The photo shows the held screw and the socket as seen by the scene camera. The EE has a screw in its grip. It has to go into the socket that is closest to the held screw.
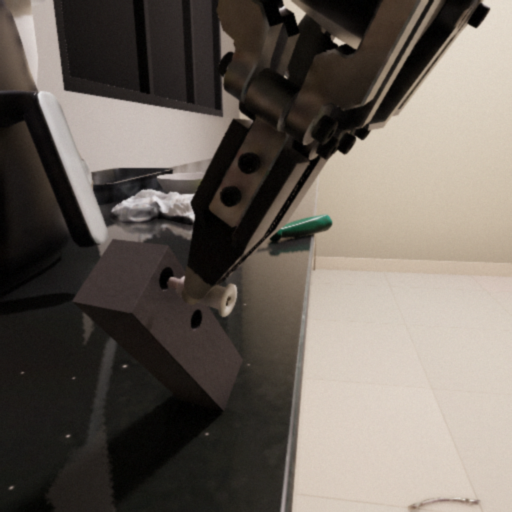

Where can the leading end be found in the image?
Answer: (169, 281)

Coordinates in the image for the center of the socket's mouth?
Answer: (166, 278)

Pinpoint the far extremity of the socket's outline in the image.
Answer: (173, 279)

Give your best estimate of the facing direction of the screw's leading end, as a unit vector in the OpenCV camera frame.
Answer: [-0.90, -0.25, 0.35]

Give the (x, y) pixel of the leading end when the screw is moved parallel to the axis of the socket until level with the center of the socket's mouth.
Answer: (162, 280)

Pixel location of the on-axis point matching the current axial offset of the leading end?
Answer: (173, 279)

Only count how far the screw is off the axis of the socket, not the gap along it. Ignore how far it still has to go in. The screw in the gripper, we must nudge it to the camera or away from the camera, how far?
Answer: Away from the camera, 2.0 mm.

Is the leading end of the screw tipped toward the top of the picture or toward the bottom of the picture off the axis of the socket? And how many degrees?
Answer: Up, 7.9°

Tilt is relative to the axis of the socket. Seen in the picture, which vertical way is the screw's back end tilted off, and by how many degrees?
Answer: Down, 7.9°

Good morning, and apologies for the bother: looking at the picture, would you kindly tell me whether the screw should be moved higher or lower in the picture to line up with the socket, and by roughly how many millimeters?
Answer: Higher, by 0.8 mm

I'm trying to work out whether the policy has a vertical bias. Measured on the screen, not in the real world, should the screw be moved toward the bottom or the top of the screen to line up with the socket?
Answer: Top

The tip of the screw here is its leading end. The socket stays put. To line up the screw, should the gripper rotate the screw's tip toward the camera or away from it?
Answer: Rotate the tip 3.8° away from the camera.

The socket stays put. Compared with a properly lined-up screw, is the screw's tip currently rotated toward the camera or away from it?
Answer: The tip is rotated 3.8° toward the camera.
